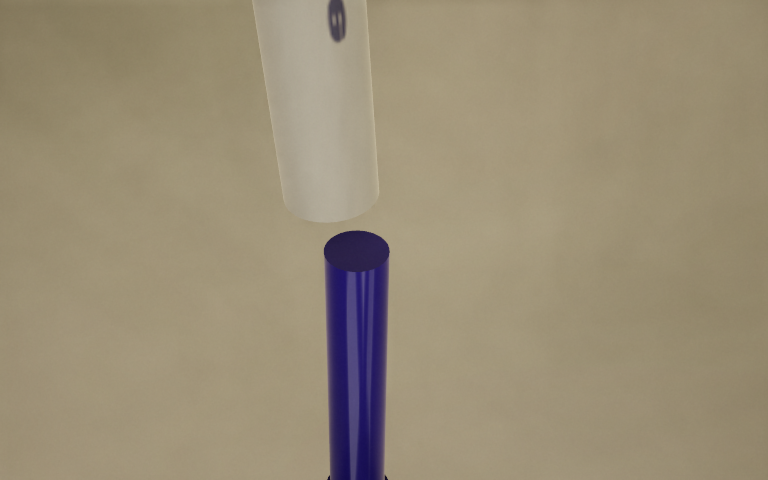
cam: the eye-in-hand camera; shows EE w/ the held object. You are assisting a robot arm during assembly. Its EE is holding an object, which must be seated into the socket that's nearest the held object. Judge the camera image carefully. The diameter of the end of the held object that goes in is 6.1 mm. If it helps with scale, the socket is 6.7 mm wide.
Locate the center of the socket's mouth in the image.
[331, 193]

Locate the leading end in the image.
[356, 250]

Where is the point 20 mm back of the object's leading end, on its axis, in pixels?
[357, 396]

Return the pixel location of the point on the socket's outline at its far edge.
[329, 172]

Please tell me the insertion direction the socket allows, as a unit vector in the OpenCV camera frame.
[-0.05, -0.79, -0.62]

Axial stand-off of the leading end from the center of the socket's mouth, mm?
6.5 mm

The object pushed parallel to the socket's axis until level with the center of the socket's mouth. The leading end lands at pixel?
[351, 191]

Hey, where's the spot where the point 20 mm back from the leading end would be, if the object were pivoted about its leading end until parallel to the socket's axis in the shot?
[370, 397]

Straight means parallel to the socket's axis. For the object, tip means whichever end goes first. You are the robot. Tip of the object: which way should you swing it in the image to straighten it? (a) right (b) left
b

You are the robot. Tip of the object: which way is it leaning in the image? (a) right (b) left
a

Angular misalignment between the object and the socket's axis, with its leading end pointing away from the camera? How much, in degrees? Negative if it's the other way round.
-0.7

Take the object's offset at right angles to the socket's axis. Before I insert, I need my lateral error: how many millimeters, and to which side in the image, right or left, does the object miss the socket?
1.7 mm, right

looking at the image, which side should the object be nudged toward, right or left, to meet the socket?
left
